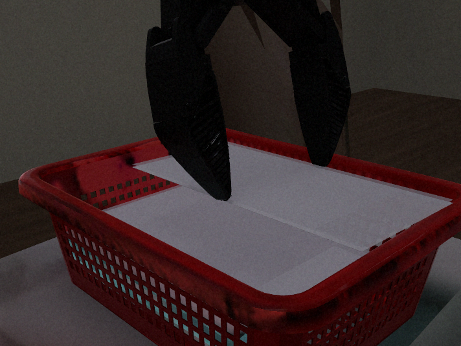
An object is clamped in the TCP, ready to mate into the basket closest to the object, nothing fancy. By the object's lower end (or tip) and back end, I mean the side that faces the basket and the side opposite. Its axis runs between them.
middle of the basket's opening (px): (231, 183)
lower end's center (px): (276, 183)
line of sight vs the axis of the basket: 70°
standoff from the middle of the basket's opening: 0.0044 m
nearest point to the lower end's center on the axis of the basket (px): (231, 176)
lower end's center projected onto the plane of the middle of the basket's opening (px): (276, 190)

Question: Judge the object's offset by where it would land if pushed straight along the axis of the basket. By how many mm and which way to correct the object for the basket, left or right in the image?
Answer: 27.4 mm left

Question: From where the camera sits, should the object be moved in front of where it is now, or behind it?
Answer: behind

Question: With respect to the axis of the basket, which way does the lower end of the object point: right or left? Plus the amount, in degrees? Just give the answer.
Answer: 0°

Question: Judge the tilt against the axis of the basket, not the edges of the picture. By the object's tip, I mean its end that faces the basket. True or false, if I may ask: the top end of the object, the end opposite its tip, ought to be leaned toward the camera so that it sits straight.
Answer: True

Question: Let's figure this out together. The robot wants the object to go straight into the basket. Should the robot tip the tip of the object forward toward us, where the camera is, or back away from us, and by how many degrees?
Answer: Back away from us, 2 degrees.
